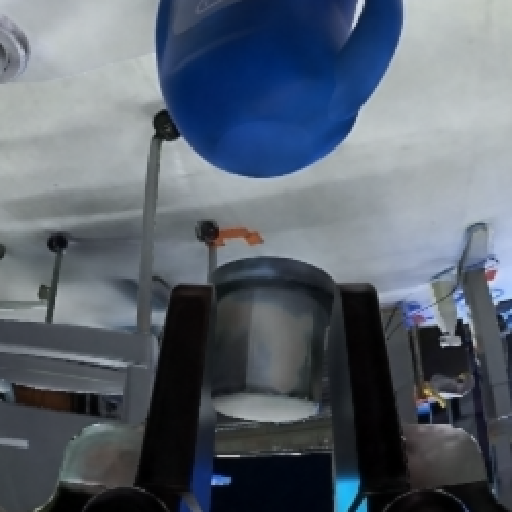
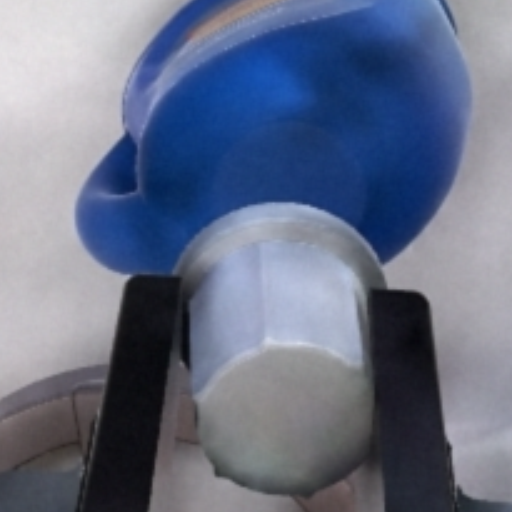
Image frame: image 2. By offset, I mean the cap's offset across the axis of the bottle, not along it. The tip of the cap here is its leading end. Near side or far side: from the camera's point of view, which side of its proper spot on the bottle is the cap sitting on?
Far side
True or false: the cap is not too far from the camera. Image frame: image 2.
False
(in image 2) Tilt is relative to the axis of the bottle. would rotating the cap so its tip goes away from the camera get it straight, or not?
yes
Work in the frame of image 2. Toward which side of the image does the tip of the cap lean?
Left
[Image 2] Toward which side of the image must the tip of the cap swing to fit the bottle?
Right
